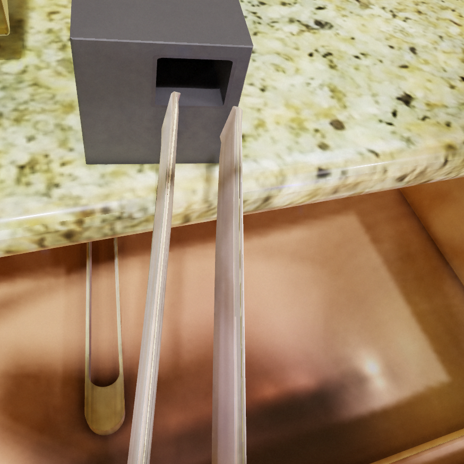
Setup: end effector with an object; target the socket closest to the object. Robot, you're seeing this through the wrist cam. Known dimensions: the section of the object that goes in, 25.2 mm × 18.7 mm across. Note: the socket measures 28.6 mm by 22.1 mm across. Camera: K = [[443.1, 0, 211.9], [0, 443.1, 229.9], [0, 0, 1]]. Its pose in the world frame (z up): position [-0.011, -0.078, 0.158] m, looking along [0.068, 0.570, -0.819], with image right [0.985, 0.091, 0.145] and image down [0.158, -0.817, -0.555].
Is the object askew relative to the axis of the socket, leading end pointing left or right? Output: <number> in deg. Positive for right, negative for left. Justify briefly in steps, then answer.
Leading end at (201, 116)
50 mm back along its center line: (195, 236)
If it were straight, that would be at (223, 233)
The difference has a component of 28.5 px left
At about 3.38 px/mm, that's 28.5 / 3.38 = 8.4 mm
Its rear end leans asin(8.4 / 50) = 10° that way, so its leading end points right
So: +10
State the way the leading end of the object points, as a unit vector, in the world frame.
[-0.08, 1.00, 0.05]
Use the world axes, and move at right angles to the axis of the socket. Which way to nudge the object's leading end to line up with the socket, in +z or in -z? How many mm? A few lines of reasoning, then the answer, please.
Move right ≈ -0.9 mm, along [0.94, 0.23, 0.26]
Move away from the camera ≈ 4.1 mm, along [0.25, 0.06, -0.97]
z: -0.9 × 0.26 + 4.1 × -0.97 = -4.2 mm
So: -z, 4.2 mm
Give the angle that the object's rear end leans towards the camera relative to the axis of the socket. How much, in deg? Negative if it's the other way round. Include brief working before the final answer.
If it were straight, the object would be seen about 43° from end-on
It's seen about 44° from end-on
Its rear end leans 44 - 43 = 1° away from the camera, so its leading end points towards the camera
So: -1
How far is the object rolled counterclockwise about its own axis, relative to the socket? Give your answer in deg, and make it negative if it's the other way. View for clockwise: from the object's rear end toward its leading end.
-8
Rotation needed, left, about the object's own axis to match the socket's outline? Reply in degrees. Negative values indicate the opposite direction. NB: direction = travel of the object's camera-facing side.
+8
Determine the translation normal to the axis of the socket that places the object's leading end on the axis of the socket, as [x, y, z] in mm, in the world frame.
[0.2, 0.0, -4.2]
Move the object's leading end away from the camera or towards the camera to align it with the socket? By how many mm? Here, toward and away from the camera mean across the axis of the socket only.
Away, 4.1 mm
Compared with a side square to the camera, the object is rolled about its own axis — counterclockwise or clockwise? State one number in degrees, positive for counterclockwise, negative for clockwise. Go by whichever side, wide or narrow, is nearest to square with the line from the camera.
-13
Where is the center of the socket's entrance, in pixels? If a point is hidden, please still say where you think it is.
(192, 83)
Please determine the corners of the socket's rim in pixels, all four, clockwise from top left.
(157, 57), (233, 60), (223, 106), (154, 105)
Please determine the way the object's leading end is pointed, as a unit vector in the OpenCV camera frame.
[0.02, -0.85, 0.52]
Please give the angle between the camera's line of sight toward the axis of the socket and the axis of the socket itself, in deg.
39°
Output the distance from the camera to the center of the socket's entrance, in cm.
18.3 cm
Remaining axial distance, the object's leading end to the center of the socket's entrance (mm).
23.0 mm
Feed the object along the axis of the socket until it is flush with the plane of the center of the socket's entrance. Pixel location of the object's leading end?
(193, 74)
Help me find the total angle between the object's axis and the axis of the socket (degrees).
10°
